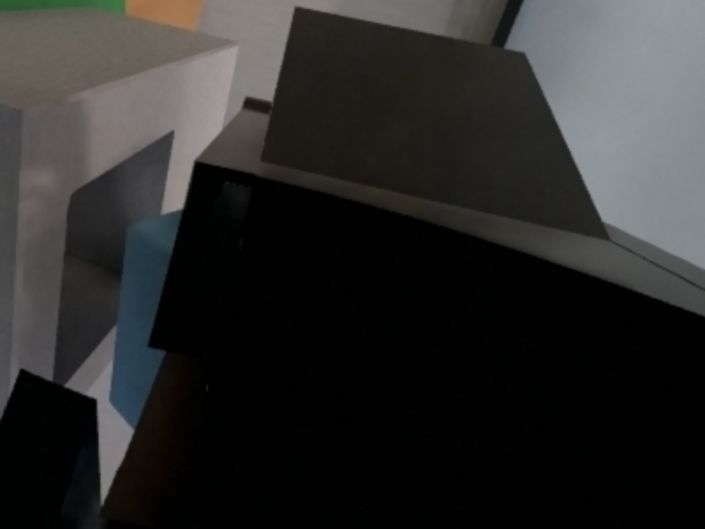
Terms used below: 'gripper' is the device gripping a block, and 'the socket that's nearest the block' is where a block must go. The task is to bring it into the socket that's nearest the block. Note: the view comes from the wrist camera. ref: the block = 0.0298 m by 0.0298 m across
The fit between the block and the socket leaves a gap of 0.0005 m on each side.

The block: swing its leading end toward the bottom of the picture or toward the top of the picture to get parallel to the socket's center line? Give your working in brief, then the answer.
Leading end at (196, 282)
10 mm back along its center line: (246, 321)
If it were straight, that would be at (260, 305)
The difference has a component of 18.9 px toward the bottom of the picture
At about 7.25 px/mm, that's 18.9 / 7.25 = 2.6 mm
Its tail end leans asin(2.6 / 10) = 15° that way, so its leading end points toward the top of the picture
Answer: down
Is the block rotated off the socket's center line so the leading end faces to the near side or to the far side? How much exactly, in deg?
far side, 22 degrees
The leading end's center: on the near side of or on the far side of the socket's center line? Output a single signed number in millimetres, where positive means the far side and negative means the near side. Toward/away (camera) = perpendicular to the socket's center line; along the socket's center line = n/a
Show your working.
Leading end at (196, 282), socket at (119, 251)
Gap along the axis ≈ 11.7 mm
Pushed straight in, it lands at (126, 257)
Its miss has a component of 9.0 px to the far side
Scale that way ≈ 2.22 px/mm
Offset = 9.0 / 2.22 = 4.1 mm
Answer: 4.1
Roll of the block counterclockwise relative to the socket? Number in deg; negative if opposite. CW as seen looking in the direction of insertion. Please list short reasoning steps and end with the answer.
Across its leading end, its midline runs from (183, 357) to (212, 194)
Matched to the socket, that would run from (179, 359) to (216, 193)
So it's rolled about 3° counterclockwise
Answer: 3
